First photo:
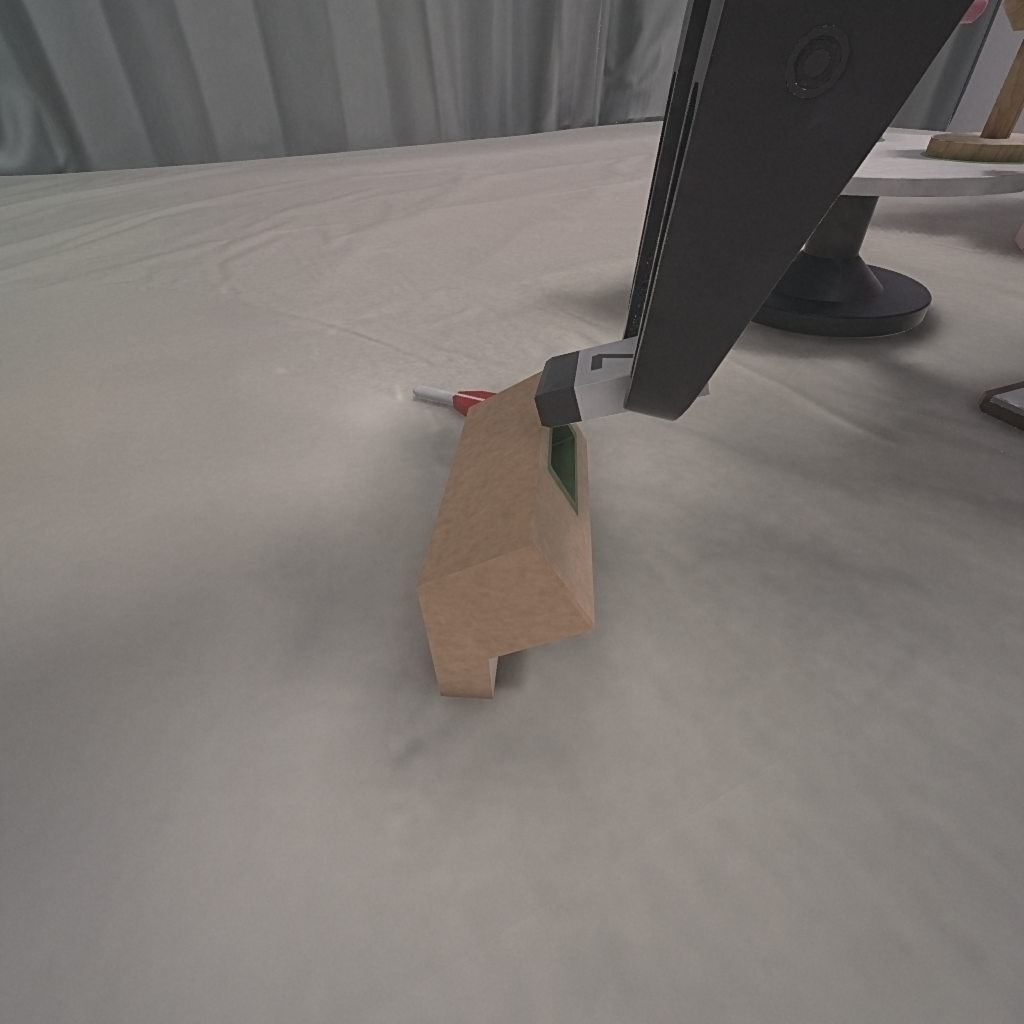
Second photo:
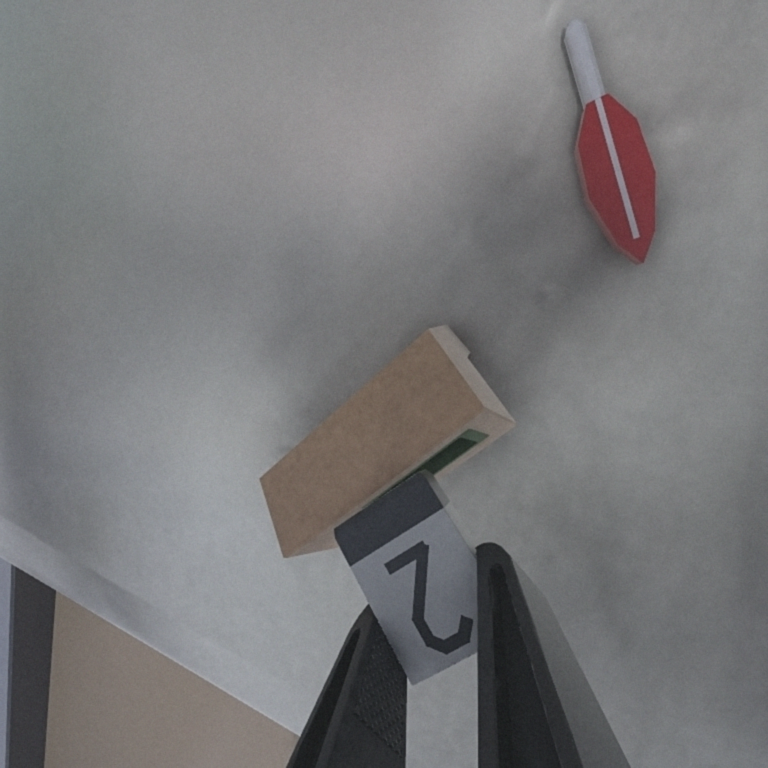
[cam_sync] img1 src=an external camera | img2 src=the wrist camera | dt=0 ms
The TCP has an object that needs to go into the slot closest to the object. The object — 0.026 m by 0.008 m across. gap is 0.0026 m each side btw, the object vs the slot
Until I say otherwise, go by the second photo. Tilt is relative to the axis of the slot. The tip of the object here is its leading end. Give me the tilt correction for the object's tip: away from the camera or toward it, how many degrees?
Away from the camera, 13°
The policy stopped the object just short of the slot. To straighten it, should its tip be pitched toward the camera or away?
Its tip should be pitched away from the camera.
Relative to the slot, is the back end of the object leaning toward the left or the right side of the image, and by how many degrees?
Toward the right side, 4 degrees
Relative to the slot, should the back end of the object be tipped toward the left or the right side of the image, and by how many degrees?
Toward the left side, 4 degrees
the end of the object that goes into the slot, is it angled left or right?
left
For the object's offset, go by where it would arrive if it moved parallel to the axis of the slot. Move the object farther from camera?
Yes
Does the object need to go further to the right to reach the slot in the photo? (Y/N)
Y
